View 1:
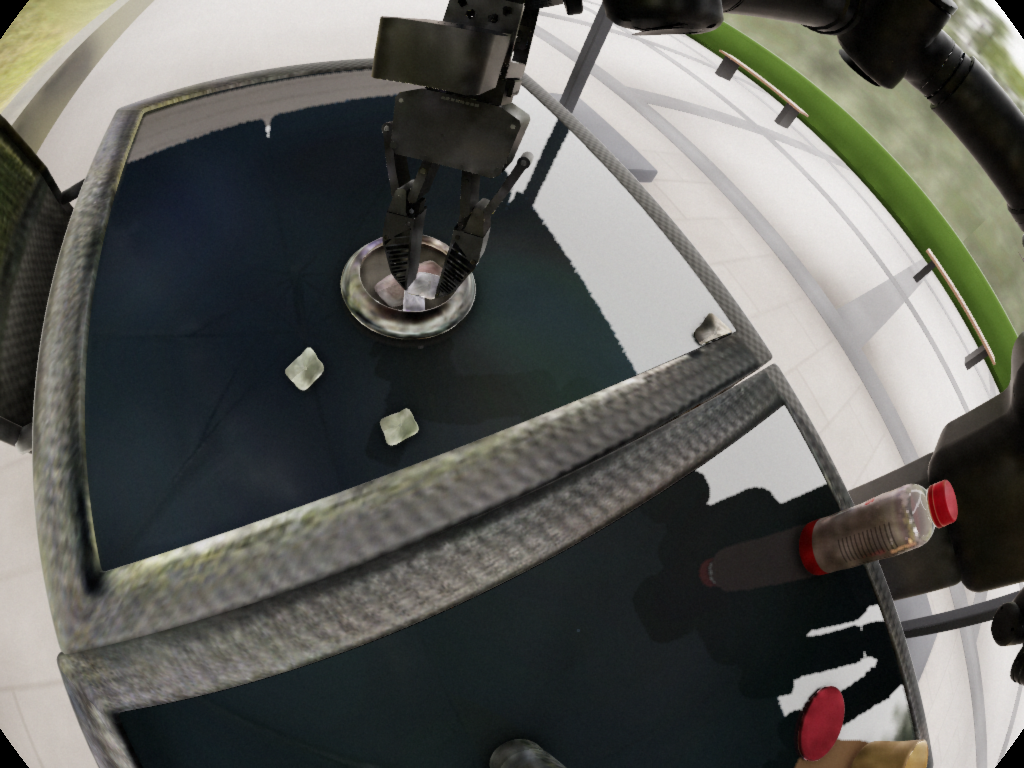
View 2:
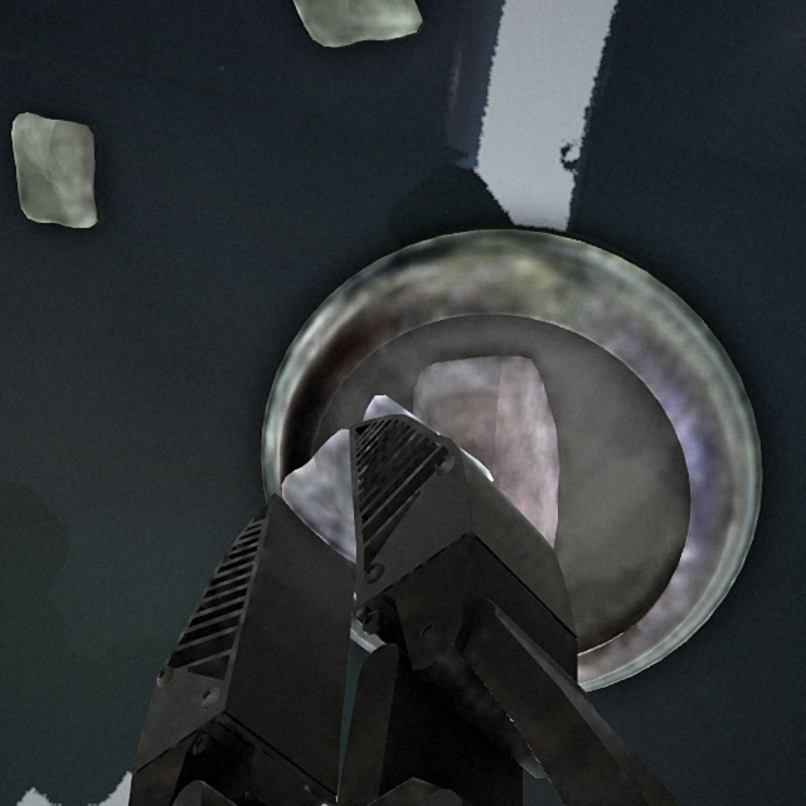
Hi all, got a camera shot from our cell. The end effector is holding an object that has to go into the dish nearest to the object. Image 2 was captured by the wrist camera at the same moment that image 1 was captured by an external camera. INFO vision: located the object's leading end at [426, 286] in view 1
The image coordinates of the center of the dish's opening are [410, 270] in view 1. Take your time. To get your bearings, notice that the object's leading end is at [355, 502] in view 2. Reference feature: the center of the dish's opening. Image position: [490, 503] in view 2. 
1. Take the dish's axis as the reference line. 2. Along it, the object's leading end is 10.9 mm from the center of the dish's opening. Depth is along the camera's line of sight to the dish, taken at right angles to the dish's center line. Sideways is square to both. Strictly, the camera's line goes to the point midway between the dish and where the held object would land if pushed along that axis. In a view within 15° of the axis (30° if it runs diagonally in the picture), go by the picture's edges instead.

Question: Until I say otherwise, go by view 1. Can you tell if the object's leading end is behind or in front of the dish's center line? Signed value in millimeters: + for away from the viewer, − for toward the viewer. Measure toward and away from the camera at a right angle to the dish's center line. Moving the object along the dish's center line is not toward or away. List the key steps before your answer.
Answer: View 1: leading end at [426, 286], dish at [410, 270]
View 2: leading end at [355, 502], dish at [490, 503]
Let g be the gap along the axis, d the offset away from view 1's camera, and s the offset to the right in view 1
s ≈ 15.2 mm
In view 1 it looks -11.1 mm out along the axis: 0.68 g + 0.73 d - 0.02 s = -11.1
In view 2 it looks -29.0 mm across the axis (right is positive): 0.92 d - 0.39 s = -29.0
Solving: g = 11.0 mm, d = -25.1 mm
Answer: -25.1

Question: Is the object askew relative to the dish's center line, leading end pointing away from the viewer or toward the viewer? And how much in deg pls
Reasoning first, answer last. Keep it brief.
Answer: If it were straight, the object would be seen about 41° from end-on
It's seen about 49° from end-on
Its tail end leans 49 - 41 = 8° away from the viewer, so its leading end points toward the viewer
Answer: toward, 8°

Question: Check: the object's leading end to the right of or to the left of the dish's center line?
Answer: right
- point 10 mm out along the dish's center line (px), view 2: [485, 521]
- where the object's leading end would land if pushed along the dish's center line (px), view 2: [367, 484]
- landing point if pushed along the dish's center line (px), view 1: [424, 294]
